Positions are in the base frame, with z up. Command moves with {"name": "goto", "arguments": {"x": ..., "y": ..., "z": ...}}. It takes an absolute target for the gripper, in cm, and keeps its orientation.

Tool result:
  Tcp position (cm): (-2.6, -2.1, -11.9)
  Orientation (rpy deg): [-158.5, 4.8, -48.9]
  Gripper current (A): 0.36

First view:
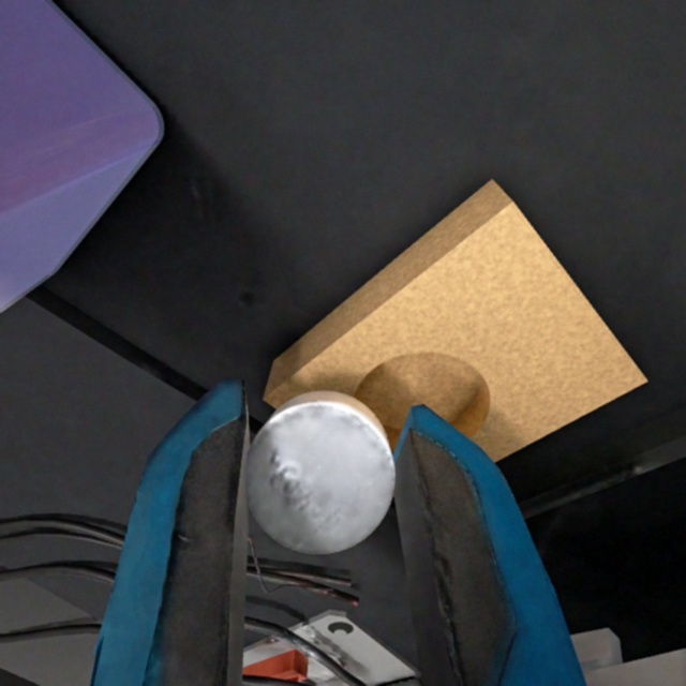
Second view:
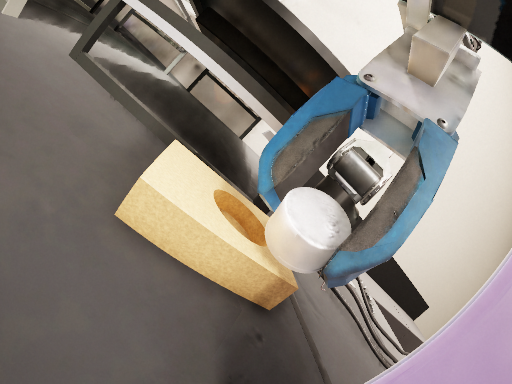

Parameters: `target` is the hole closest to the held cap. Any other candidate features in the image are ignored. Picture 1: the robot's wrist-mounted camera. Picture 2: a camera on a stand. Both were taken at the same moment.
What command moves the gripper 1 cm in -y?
{"name": "goto", "arguments": {"x": -2.6, "y": -3.1, "z": -11.9}}
